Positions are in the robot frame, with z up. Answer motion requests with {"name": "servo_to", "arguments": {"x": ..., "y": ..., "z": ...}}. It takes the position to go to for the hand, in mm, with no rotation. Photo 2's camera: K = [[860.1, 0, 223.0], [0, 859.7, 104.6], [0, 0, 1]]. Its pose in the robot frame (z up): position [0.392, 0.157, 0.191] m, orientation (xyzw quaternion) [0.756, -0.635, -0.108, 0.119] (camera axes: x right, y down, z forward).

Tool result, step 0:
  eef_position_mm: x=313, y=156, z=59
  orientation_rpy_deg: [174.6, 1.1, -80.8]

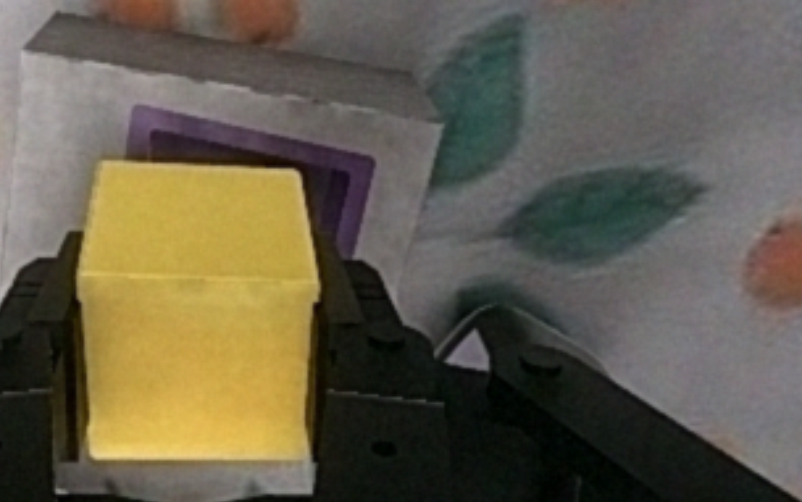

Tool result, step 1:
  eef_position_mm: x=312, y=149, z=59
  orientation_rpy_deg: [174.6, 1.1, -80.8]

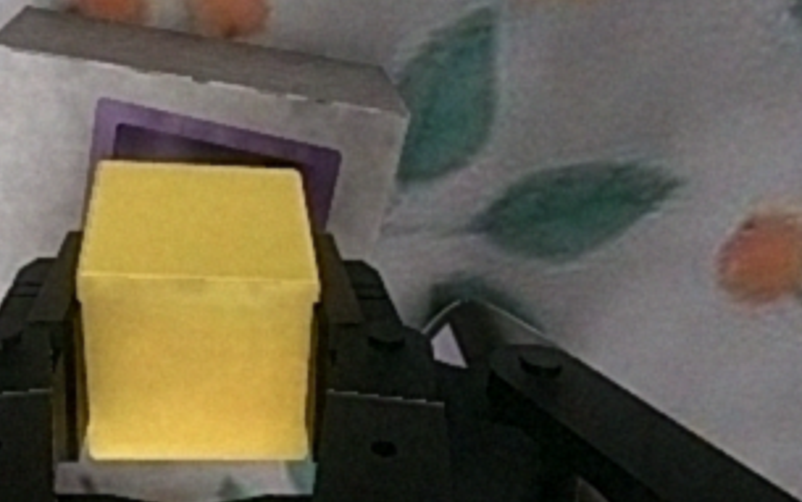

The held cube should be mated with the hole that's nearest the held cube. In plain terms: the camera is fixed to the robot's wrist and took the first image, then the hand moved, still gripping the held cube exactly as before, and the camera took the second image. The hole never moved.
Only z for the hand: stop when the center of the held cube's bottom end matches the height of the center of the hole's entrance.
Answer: {"name": "servo_to", "arguments": {"x": 312, "y": 149, "z": 46}}
